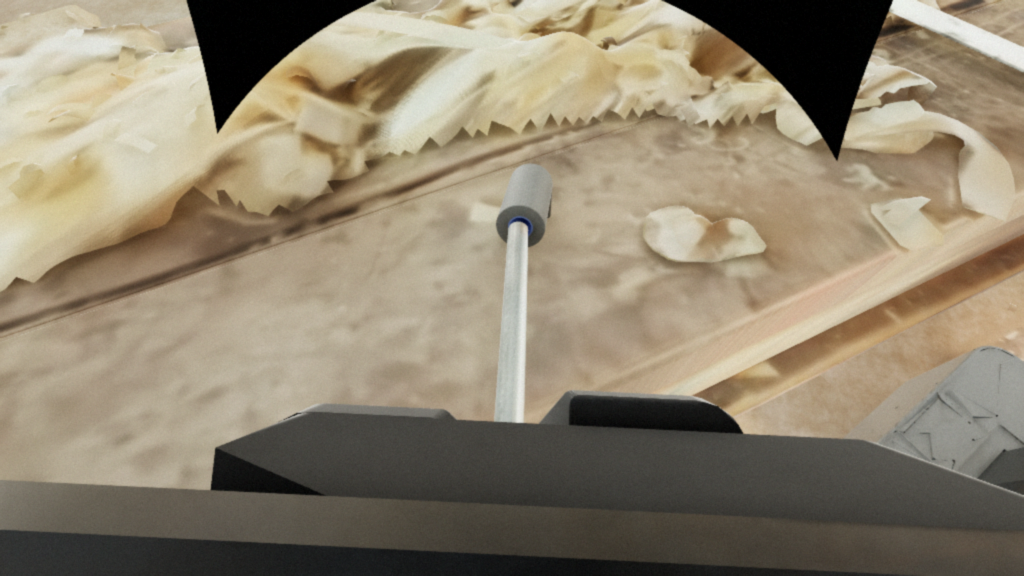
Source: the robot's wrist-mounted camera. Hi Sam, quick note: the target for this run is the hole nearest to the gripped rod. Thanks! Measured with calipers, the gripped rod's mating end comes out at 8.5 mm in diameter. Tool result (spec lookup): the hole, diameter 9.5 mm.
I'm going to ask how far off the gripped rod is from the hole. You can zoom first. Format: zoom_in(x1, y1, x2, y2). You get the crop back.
zoom_in(460, 200, 560, 300)
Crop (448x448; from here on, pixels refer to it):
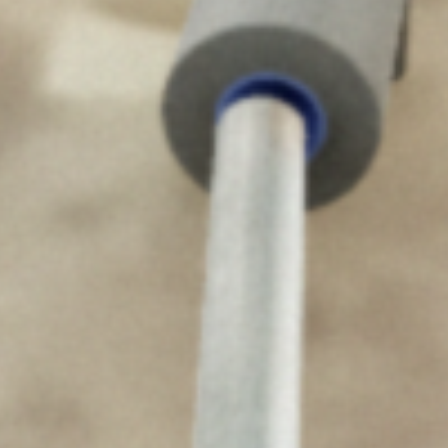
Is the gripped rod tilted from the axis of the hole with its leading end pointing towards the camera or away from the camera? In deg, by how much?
2° towards
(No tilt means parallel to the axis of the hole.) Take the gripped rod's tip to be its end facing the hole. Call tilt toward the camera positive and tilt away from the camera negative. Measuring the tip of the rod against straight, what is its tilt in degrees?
+2°
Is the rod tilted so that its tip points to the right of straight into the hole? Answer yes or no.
no
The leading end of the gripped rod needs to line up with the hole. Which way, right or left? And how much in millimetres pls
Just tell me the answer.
0.7 mm right
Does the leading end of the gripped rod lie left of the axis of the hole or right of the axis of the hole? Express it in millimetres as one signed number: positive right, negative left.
-0.7
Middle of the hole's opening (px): (270, 123)
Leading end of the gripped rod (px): (260, 129)
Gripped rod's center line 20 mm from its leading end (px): (254, 263)
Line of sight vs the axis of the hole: 32°
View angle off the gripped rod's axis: 35°
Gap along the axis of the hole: 1.7 mm
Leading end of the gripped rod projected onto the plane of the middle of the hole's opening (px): (263, 119)
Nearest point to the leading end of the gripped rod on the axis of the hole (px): (268, 133)
